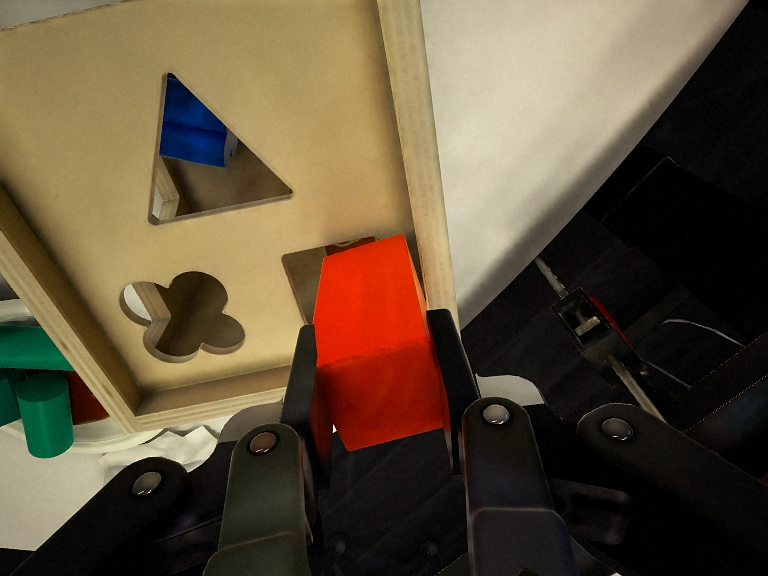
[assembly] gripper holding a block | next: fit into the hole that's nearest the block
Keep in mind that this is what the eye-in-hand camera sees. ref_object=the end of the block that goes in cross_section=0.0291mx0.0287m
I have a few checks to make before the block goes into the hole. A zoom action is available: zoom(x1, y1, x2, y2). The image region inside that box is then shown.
zoom(210, 90, 610, 490)
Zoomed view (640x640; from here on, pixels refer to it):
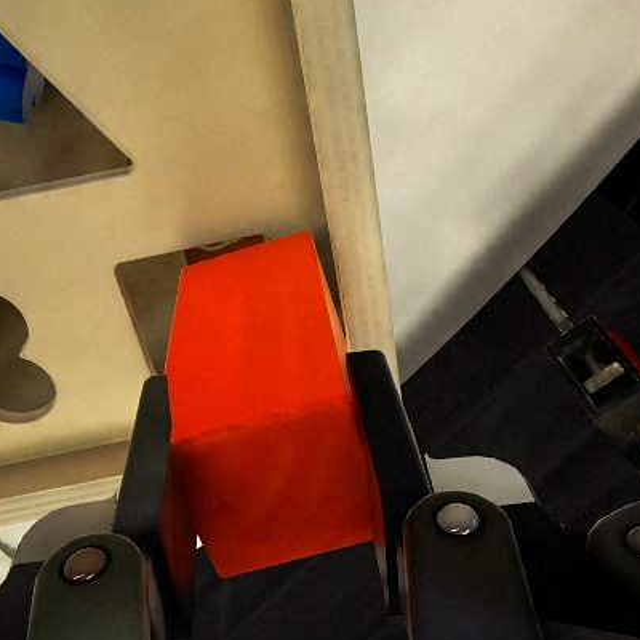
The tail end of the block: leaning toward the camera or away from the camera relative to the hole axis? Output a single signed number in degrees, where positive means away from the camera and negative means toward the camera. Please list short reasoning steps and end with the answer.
If it were straight, the block would be seen about 32° from end-on
It's seen about 28° from end-on
Its tail end leans 32 - 28 = 4° toward the camera, so its leading end points away from the camera
So: -4
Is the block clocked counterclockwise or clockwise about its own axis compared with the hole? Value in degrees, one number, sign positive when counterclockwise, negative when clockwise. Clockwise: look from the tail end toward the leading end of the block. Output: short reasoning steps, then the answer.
Across its leading end, its midline runs from (203, 322) to (327, 284)
Matched to the hole, that would run from (201, 316) to (329, 291)
So it's rolled about 7° counterclockwise
So: 7
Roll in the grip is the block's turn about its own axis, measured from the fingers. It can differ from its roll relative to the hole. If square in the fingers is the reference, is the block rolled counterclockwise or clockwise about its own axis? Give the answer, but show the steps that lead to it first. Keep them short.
Across its leading end, its midline runs from (203, 322) to (327, 284)
Square in the fingers, that would run from (200, 312) to (329, 295)
So it's rolled about 11° counterclockwise
So: counterclockwise
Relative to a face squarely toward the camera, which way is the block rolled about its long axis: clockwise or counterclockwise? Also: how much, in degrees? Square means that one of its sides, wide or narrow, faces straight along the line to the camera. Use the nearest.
counterclockwise, 14°
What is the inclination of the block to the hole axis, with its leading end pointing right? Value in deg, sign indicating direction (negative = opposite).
1
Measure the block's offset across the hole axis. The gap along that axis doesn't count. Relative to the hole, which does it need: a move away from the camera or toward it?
away
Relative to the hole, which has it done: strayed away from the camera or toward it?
toward
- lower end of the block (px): (265, 303)
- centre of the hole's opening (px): (208, 314)
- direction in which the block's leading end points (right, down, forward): [-0.05, -0.49, 0.87]
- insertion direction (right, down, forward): [-0.08, -0.54, 0.84]
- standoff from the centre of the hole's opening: 6.1 mm
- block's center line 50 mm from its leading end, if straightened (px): (284, 465)
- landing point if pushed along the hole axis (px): (263, 289)
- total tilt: 4°
